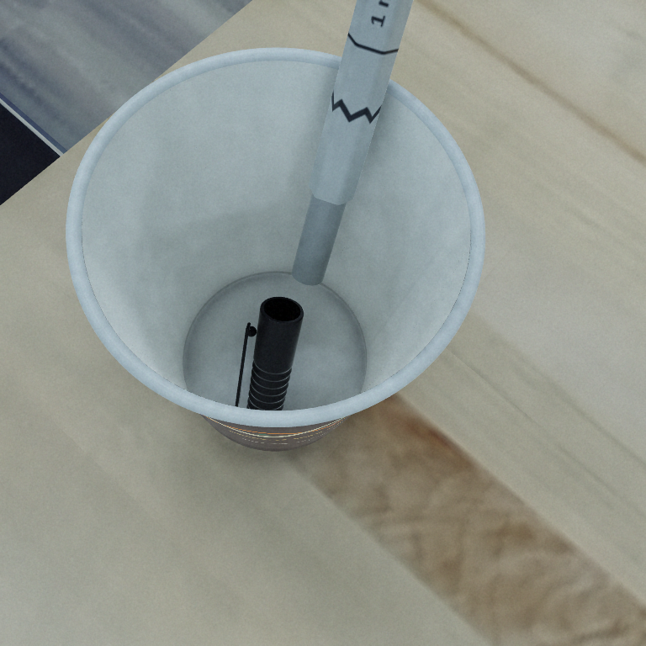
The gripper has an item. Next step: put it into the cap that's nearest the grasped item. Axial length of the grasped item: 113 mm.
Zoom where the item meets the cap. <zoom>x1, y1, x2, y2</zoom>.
<zoom>170, 200, 370, 400</zoom>
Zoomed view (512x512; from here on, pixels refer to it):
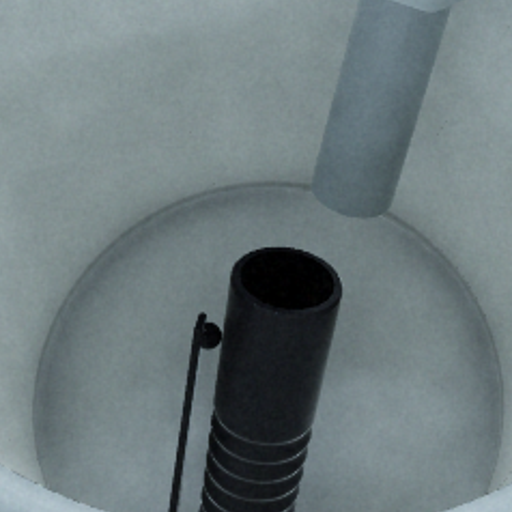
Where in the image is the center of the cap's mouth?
[287, 279]
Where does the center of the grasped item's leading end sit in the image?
[352, 190]
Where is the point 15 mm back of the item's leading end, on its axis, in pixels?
[384, 76]
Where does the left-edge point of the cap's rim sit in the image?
[240, 270]
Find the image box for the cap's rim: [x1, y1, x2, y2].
[240, 251, 333, 309]
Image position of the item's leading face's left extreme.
[310, 180]
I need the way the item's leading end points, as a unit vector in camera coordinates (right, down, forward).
[-0.23, 0.73, 0.65]
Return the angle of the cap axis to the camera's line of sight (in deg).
53
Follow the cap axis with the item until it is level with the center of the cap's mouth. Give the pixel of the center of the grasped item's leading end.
[335, 275]
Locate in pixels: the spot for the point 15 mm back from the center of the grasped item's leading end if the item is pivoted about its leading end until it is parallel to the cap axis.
[375, 69]
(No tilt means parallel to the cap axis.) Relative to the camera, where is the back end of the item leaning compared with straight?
Toward the camera
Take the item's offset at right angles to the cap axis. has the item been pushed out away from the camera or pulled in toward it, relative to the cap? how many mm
pushed out away from the camera, 2.3 mm
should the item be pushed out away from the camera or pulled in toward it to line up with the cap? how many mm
pulled in toward the camera, 2.3 mm
